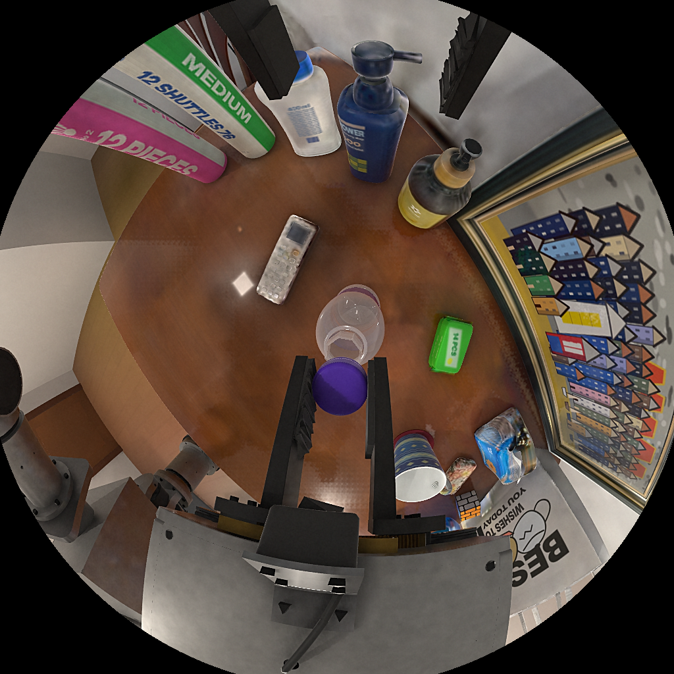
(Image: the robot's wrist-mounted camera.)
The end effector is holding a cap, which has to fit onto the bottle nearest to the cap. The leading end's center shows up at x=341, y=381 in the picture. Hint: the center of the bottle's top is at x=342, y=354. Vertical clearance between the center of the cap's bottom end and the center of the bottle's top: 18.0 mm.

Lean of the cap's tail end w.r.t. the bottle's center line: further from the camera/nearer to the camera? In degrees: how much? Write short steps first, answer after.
If it were straight, the cap would be seen about 27° from end-on
It's seen about 17° from end-on
Its tail end leans 27 - 17 = 10° nearer to the camera, so its leading end points further from the camera
=> Nearer, 10°

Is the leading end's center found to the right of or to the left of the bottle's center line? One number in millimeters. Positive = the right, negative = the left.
3.6

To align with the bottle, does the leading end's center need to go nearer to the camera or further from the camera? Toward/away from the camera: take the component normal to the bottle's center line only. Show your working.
Leading end at x=341, y=381, bottle at x=342, y=354
Gap along the axis ≈ 18.0 mm
Pushed straight on, it lands at x=344, y=369
Its miss has a component of 13.9 px further from the camera
Scale that way ≈ 1.44 px/mm
Offset = 13.9 / 1.44 = 9.7 mm
=> Nearer
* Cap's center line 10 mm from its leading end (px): x=340, y=386
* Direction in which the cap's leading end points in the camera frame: [0.09, -0.10, 0.99]
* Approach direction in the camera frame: [0.12, -0.27, 0.95]
